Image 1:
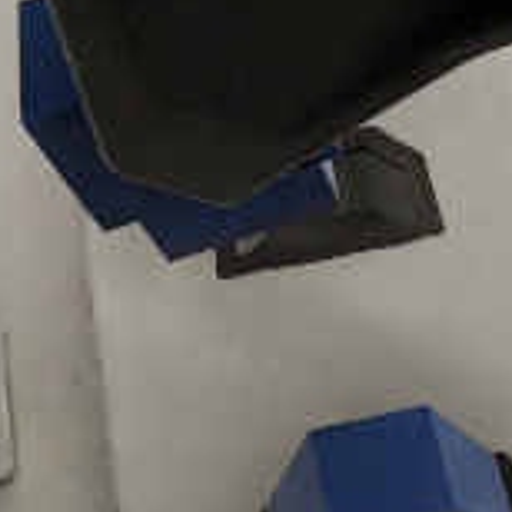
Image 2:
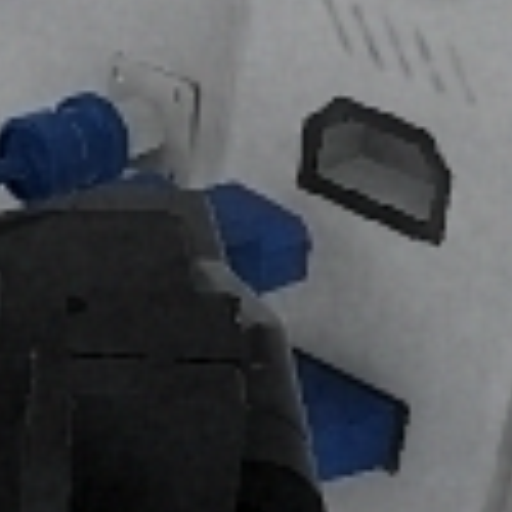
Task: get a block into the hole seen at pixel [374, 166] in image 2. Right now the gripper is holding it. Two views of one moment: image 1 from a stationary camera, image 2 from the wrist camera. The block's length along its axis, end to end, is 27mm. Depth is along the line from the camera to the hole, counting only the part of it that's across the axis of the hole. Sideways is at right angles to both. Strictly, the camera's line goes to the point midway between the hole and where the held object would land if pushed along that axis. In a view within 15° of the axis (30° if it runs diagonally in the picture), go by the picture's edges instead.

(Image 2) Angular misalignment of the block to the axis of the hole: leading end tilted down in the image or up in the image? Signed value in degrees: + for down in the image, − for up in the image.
6

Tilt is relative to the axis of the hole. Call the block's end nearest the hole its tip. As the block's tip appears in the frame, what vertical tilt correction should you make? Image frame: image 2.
Tip tilted up

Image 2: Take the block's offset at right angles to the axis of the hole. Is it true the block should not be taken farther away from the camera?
Yes

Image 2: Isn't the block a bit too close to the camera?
No

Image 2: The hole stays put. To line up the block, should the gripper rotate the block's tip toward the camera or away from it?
Rotate the tip 8° away from the camera.

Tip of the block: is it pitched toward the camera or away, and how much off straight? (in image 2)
Toward, 8°

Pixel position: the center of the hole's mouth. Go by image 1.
(319, 195)

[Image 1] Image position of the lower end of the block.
(247, 198)

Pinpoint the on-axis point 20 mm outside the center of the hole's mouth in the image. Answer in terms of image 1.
(301, 71)

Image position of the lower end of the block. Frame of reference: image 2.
(264, 226)

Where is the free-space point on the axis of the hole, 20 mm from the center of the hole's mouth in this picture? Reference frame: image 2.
(280, 207)

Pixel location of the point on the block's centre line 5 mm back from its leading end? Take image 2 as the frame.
(234, 235)

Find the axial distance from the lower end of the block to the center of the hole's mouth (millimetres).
13

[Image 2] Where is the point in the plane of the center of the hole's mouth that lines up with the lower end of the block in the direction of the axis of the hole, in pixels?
(324, 199)

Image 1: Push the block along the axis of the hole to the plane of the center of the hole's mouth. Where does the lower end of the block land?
(265, 271)
